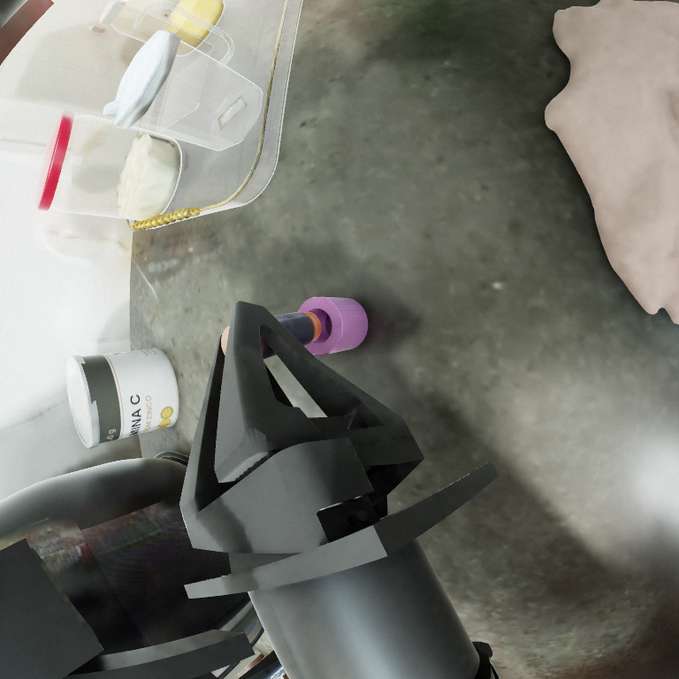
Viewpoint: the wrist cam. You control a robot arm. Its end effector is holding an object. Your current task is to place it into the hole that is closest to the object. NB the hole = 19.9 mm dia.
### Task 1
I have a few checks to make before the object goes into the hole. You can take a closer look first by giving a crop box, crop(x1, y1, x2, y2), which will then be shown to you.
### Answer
crop(220, 230, 360, 370)
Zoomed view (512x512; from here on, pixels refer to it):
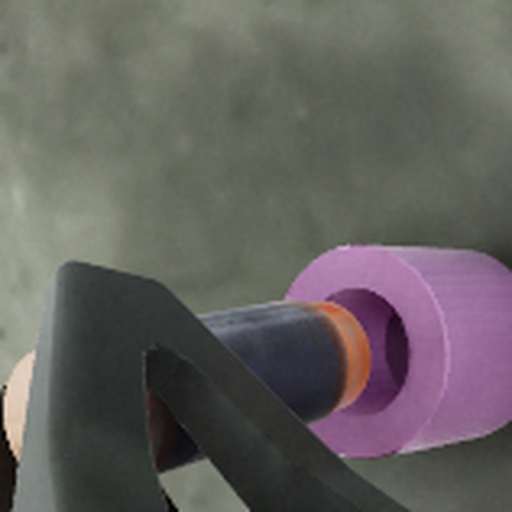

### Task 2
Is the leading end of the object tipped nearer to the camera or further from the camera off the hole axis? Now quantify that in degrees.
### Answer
further, 5°

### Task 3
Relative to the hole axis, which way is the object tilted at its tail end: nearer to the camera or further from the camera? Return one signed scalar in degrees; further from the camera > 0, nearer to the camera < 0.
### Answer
-5

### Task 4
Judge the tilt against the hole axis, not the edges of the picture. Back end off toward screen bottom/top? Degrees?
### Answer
Toward screen bottom, 5°

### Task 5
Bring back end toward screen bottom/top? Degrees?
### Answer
Toward screen top, 5°

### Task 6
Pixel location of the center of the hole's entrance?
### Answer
(355, 352)

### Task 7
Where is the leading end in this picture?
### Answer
(324, 355)

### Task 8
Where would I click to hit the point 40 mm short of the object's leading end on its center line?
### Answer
(152, 398)

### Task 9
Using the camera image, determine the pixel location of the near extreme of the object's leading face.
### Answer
(372, 351)

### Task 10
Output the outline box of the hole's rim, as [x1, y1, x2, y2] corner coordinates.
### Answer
[304, 287, 409, 417]

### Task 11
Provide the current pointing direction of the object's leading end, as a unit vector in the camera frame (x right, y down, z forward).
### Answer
[0.44, -0.16, 0.88]

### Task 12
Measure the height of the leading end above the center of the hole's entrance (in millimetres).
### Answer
7.7 mm

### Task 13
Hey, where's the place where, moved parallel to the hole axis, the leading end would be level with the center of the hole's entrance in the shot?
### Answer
(354, 353)

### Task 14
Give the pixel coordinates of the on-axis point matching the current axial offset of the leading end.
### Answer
(325, 355)
